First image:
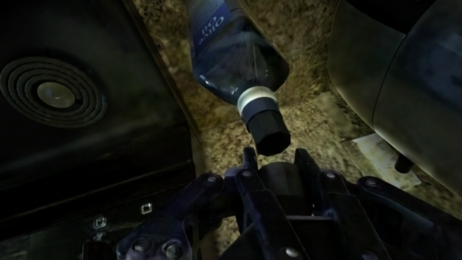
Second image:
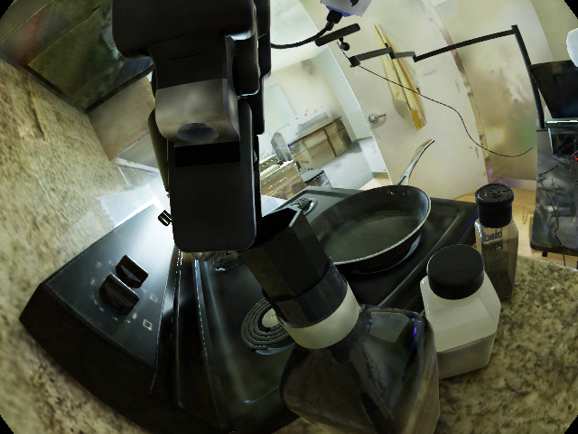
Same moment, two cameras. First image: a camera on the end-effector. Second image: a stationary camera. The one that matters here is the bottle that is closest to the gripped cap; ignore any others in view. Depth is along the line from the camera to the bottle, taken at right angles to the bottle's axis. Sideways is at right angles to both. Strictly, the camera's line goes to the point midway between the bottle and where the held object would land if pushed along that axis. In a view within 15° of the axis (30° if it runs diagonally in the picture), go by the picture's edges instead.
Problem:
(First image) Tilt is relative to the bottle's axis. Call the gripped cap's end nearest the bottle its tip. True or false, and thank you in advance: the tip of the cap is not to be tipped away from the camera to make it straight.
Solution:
True
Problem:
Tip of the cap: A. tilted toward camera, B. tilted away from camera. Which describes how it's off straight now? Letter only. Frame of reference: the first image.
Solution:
B
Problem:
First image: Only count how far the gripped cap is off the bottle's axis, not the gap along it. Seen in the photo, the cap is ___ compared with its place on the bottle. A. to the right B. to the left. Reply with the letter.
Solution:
B
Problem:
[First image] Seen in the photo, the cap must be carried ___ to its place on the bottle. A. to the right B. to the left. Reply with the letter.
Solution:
A
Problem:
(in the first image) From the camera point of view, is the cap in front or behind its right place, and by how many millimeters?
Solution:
Behind, 5.3 mm
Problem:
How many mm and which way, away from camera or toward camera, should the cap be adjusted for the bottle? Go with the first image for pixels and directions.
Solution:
5.3 mm toward the camera.
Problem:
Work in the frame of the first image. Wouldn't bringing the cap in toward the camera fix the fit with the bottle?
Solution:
Yes
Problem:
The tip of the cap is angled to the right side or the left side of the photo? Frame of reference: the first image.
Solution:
It is angled to the right side.
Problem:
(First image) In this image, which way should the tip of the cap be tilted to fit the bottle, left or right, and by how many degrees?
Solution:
Left, 8 degrees
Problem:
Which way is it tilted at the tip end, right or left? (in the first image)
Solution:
right
